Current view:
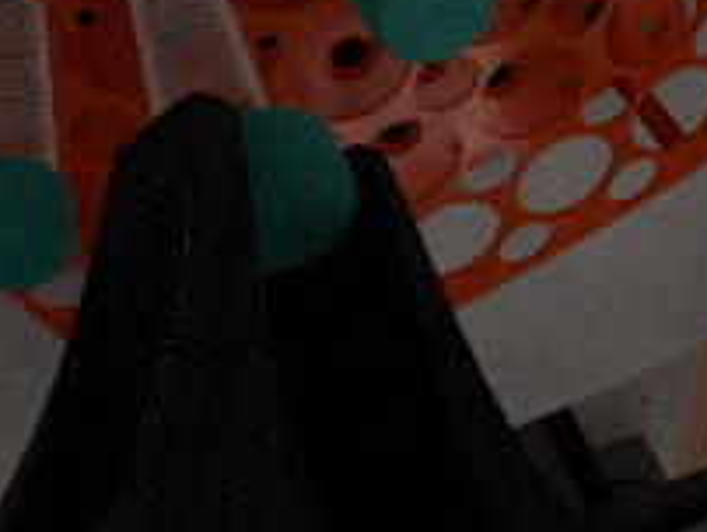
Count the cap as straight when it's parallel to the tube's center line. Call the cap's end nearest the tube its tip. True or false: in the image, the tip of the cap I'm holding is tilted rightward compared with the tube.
False
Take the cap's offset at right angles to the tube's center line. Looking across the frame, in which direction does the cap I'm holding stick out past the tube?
To the right.
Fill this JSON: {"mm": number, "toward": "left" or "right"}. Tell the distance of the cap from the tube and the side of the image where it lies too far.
{"mm": 5, "toward": "right"}
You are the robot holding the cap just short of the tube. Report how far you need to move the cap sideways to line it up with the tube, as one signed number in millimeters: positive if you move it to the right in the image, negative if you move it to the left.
-5 mm
